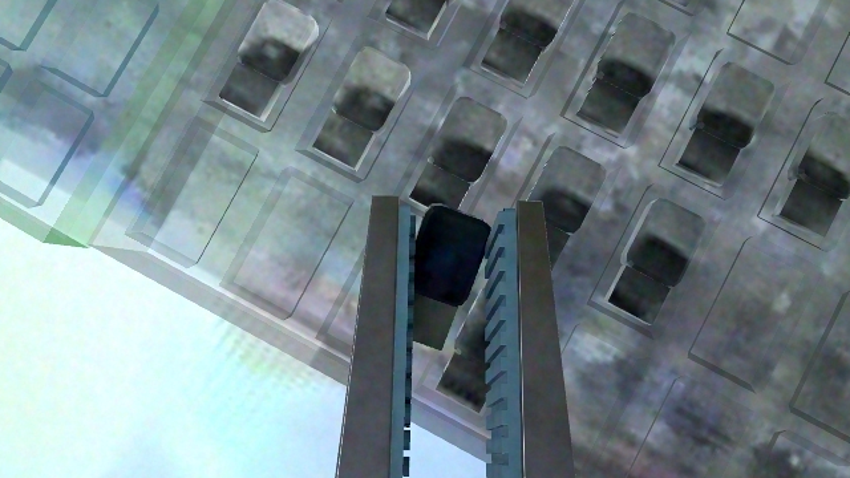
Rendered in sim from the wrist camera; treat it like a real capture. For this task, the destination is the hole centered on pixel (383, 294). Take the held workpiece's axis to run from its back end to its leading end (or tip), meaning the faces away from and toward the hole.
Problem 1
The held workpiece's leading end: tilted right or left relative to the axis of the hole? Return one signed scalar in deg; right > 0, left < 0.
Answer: -2
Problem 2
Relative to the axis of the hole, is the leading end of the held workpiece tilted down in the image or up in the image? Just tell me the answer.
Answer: Up
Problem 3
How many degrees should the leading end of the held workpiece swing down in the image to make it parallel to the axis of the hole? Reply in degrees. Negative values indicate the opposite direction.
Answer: 13
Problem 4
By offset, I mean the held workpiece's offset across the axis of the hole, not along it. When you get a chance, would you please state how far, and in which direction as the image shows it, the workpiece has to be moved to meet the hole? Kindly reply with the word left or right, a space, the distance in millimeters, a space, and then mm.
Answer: left 13 mm
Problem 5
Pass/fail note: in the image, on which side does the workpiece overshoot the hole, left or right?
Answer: Right
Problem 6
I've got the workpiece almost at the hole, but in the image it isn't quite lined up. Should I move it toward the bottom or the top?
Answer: bottom
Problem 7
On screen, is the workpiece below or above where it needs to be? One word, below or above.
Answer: above
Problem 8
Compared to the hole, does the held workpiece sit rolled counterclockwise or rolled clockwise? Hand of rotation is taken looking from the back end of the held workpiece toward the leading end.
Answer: Counterclockwise
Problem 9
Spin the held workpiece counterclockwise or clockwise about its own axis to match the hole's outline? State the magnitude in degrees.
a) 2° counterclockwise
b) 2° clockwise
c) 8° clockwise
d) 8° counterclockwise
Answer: c
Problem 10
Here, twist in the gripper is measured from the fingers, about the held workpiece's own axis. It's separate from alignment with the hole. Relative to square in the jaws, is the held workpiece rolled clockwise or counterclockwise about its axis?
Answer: Clockwise
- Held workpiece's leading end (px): (437, 272)
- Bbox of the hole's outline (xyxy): [315, 214, 451, 376]
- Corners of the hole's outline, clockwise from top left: (381, 214), (451, 251), (385, 376), (315, 338)
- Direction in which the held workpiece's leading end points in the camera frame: [-0.01, -0.15, 0.99]
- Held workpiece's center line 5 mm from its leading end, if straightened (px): (437, 272)
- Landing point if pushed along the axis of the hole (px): (438, 274)
